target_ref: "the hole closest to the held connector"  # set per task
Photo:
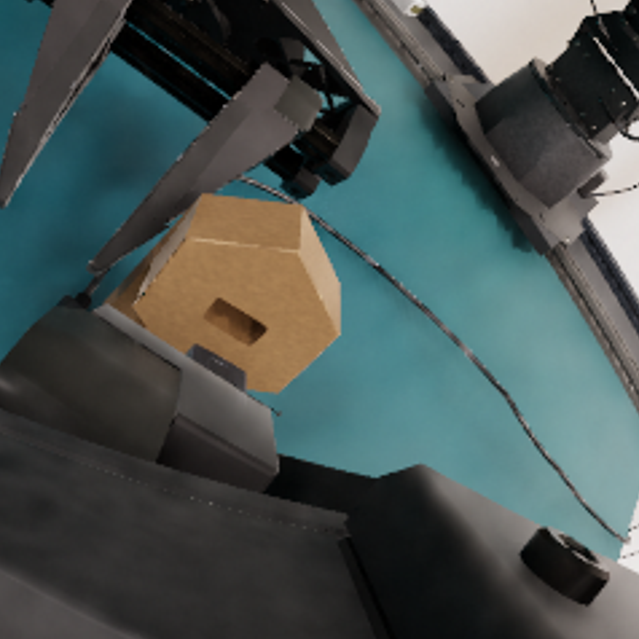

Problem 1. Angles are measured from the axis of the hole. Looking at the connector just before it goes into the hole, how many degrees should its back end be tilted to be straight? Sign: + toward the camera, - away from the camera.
-8°
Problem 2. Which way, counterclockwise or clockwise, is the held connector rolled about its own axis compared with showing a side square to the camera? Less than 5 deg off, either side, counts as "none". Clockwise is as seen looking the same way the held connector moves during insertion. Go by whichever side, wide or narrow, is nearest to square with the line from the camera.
clockwise
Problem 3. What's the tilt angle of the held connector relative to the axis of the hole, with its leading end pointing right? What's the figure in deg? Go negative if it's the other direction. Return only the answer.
-3
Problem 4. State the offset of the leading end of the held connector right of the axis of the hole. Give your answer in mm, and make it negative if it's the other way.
-3.3
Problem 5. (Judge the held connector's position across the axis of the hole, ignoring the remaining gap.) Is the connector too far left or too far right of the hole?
left
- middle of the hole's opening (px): [235, 322]
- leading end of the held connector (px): [213, 367]
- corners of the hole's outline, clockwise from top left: [218, 296], [269, 328], [250, 348], [200, 317]
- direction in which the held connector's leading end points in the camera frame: [0.08, -0.35, 0.93]
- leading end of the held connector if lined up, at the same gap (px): [224, 370]
